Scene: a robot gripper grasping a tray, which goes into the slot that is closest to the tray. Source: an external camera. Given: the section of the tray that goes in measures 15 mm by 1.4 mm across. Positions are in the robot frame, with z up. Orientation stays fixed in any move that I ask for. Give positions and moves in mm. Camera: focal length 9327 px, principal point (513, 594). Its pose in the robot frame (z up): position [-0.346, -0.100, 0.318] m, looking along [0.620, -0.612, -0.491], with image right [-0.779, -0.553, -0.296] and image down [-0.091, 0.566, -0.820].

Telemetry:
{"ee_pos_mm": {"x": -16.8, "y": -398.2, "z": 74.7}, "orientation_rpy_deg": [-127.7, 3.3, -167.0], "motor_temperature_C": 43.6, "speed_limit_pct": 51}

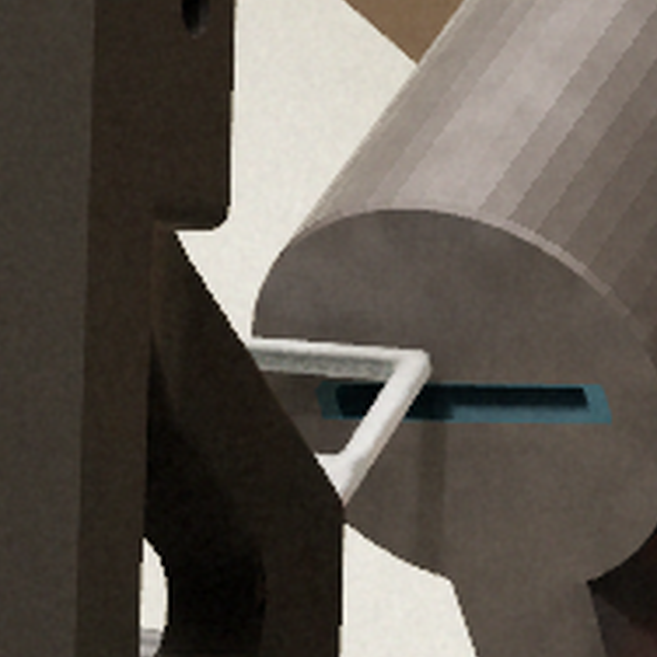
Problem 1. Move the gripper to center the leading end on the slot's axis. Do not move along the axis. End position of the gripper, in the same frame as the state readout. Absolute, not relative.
{"x": -23.4, "y": -399.6, "z": 69.3}
